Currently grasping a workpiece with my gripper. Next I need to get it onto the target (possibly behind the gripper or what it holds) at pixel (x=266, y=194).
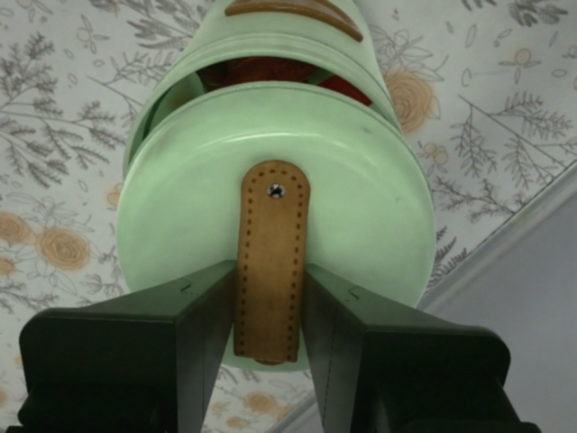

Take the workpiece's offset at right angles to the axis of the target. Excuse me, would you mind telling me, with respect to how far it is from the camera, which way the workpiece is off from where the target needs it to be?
Too far from the camera
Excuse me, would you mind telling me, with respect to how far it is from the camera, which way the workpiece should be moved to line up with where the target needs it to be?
Nearer the camera
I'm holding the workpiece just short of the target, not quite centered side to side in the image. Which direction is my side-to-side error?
Rightward.
